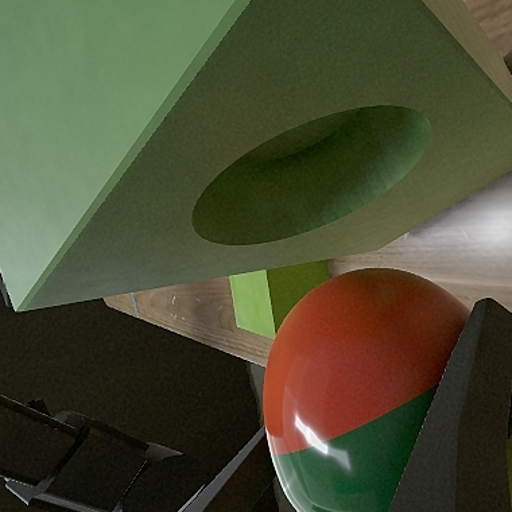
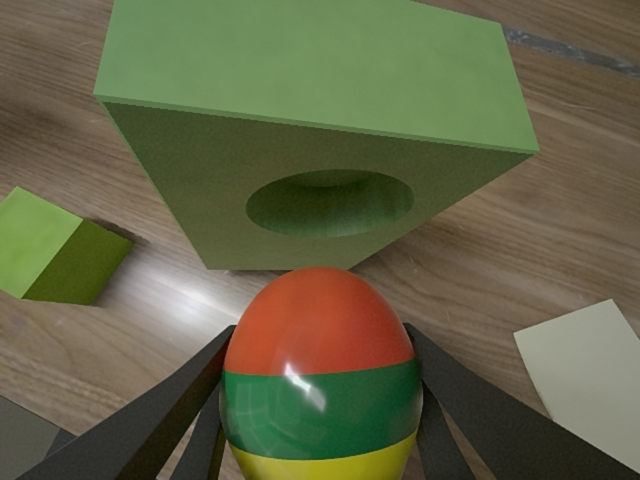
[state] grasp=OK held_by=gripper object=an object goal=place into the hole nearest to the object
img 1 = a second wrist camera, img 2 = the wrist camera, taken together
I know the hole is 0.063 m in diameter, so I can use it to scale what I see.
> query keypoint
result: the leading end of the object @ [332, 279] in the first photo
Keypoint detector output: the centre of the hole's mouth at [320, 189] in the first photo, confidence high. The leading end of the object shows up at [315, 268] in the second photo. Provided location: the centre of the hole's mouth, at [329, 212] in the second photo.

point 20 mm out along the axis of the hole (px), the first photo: [353, 258]
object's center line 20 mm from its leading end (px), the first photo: [366, 350]
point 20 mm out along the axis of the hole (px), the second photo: [332, 263]
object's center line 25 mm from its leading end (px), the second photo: [319, 343]
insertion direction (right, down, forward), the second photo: [-0.05, -0.96, 0.29]
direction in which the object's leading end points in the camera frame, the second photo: [-0.05, -0.96, 0.28]
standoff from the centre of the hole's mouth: 22.2 mm
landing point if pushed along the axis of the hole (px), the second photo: [313, 209]
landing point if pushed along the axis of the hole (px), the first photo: [297, 202]

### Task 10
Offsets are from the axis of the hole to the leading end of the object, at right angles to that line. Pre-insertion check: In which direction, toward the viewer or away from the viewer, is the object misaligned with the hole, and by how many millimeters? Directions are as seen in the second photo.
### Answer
Toward the viewer, 4.1 mm

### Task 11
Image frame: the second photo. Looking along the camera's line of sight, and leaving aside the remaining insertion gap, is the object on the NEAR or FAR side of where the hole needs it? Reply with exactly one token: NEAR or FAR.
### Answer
NEAR

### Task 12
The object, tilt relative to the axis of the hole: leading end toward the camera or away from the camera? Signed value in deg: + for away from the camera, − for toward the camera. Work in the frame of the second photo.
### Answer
-1

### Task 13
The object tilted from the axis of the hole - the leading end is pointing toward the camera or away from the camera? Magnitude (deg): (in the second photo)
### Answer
toward, 1°
